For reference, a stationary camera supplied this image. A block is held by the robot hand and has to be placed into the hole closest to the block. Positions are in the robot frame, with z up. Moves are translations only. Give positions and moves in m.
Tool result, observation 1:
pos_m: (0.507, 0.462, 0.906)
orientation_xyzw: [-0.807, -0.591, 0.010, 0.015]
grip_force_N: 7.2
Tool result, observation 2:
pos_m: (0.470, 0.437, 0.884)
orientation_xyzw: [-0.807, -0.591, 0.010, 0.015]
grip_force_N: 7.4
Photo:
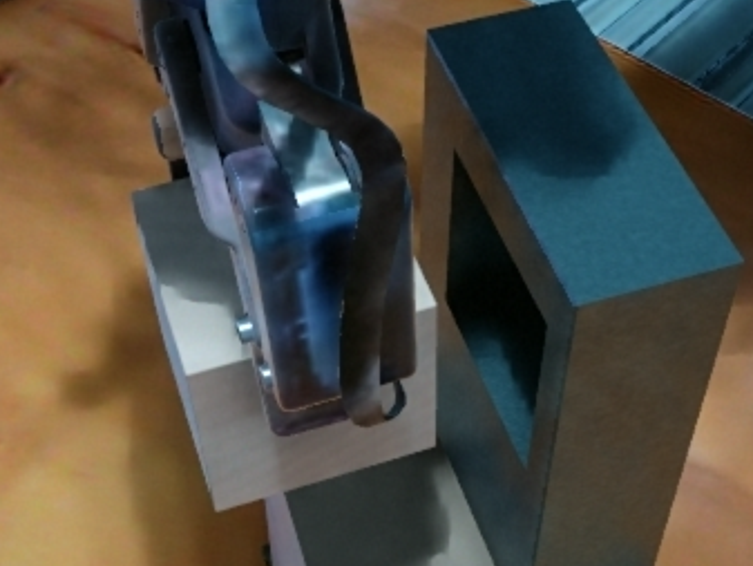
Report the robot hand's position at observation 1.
(0.507, 0.462, 0.906)

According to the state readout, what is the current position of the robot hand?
(0.470, 0.437, 0.884)

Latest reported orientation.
[-0.807, -0.591, 0.010, 0.015]

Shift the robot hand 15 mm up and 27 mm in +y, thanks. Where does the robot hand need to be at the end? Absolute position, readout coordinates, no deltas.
(0.470, 0.464, 0.899)
